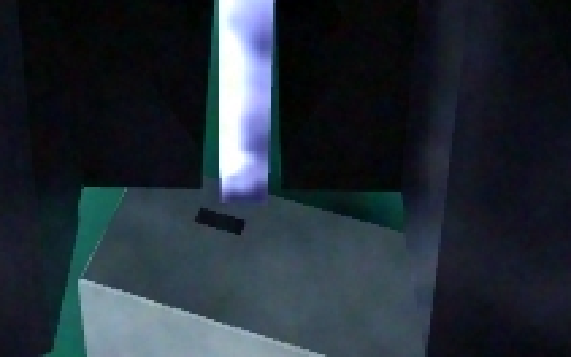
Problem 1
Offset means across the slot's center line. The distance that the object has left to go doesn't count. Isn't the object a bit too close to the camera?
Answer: Yes
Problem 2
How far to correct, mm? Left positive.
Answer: 3 mm
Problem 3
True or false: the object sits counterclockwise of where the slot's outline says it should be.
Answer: True.
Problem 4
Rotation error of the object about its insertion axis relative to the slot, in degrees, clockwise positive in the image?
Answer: -16
